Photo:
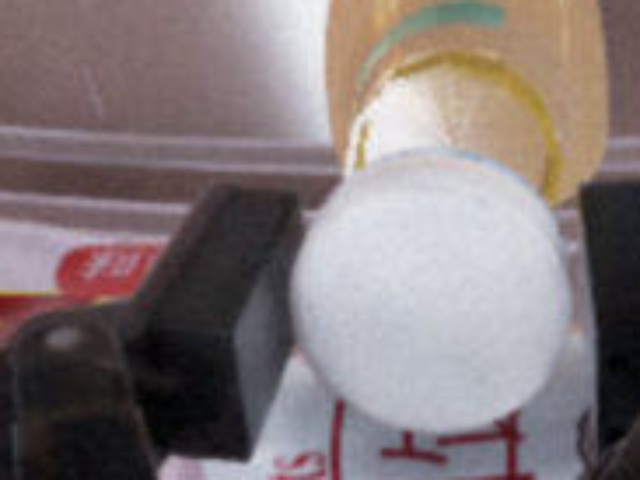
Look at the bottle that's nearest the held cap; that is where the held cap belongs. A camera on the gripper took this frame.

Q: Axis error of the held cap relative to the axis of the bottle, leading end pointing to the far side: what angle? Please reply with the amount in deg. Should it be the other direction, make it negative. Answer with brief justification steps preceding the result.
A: If it were straight, the held cap would be seen about 21° from end-on
It's seen about 21° from end-on
Its back end leans 21 - 21 = 0°
=> 0

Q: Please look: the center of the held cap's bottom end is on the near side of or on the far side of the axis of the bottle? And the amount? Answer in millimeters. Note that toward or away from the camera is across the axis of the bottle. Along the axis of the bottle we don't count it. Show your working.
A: Leading end at (437, 271), bottle at (452, 170)
Gap along the axis ≈ 7.5 mm
Pushed straight on, it lands at (440, 254)
Its miss has a component of 84.8 px to the far side
Scale that way ≈ 6.1 px/mm
Offset = 84.8 / 6.1 = 13.9 mm
=> 13.9 mm to the far side
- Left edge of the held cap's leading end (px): (308, 247)
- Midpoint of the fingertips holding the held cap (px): (443, 233)
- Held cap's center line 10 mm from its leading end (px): (432, 295)
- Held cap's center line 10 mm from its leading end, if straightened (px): (433, 296)
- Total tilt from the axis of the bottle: 1°
